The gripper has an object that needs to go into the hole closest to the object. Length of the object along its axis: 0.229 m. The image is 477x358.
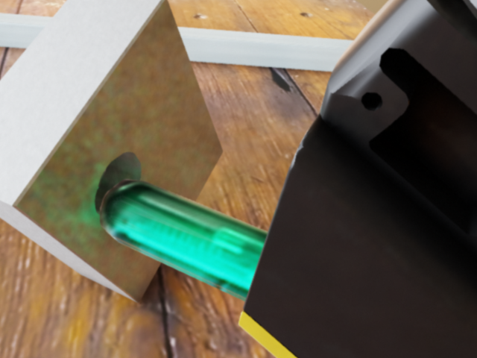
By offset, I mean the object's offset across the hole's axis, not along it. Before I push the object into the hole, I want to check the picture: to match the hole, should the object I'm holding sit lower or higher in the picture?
higher

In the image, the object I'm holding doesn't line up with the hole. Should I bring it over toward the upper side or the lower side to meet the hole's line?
upper

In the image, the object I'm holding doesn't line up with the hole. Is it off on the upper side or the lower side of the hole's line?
lower

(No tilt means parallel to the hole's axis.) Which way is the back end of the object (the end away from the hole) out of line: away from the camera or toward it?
Away from the camera

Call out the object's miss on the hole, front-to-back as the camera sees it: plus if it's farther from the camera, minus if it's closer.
-3 mm

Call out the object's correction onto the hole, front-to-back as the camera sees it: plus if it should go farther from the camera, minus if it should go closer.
+3 mm
